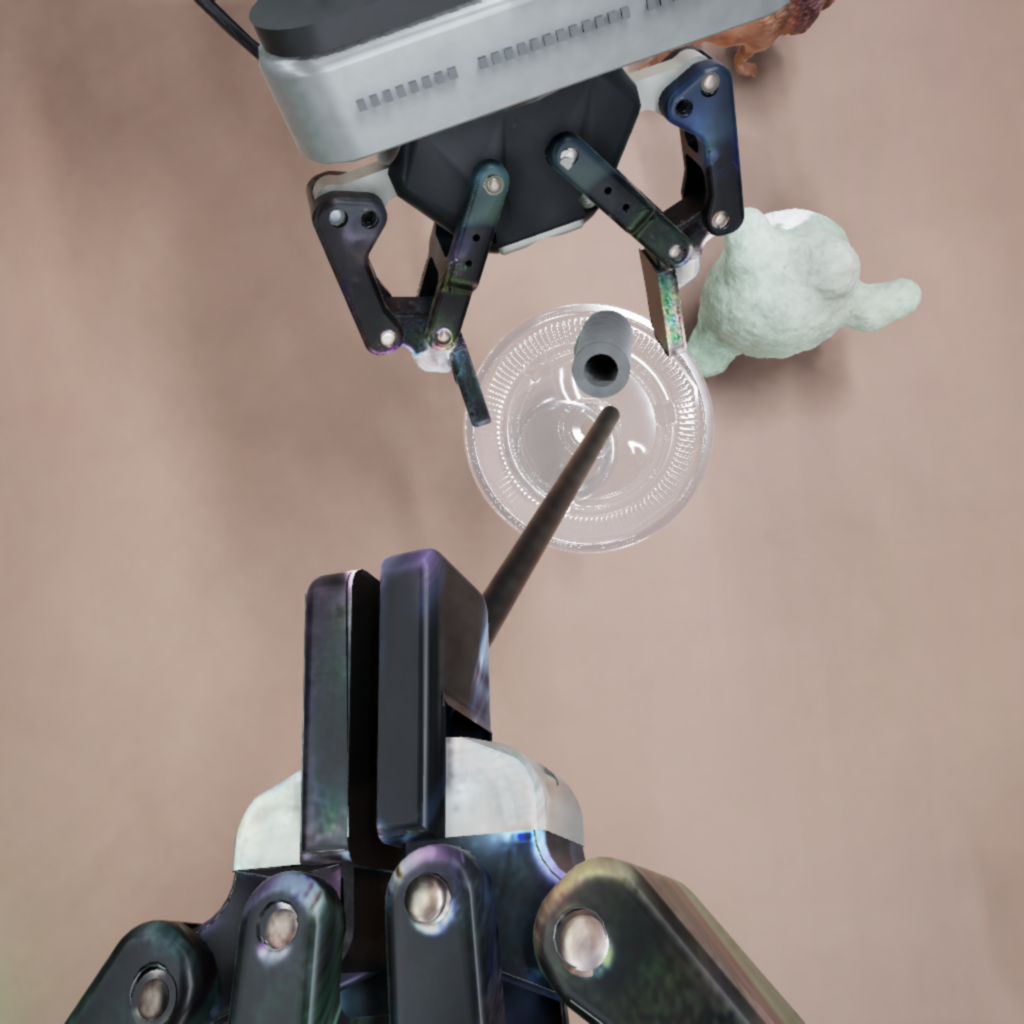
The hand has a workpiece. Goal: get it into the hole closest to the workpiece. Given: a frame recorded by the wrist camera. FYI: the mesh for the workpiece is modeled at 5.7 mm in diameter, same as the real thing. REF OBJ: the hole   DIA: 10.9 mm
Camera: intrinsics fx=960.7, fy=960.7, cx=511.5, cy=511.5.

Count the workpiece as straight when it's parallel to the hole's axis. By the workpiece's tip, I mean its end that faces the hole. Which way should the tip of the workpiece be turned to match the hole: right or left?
Left
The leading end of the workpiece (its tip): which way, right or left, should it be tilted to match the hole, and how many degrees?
Left, 6.8°
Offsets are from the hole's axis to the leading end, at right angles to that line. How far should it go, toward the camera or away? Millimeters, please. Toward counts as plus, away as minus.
+5.9 mm
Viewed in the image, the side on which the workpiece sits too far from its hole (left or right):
Right
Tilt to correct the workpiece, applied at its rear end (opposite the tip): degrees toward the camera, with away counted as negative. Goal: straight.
-4.1°
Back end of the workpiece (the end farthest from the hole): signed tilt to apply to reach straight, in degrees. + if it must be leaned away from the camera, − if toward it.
4.1°
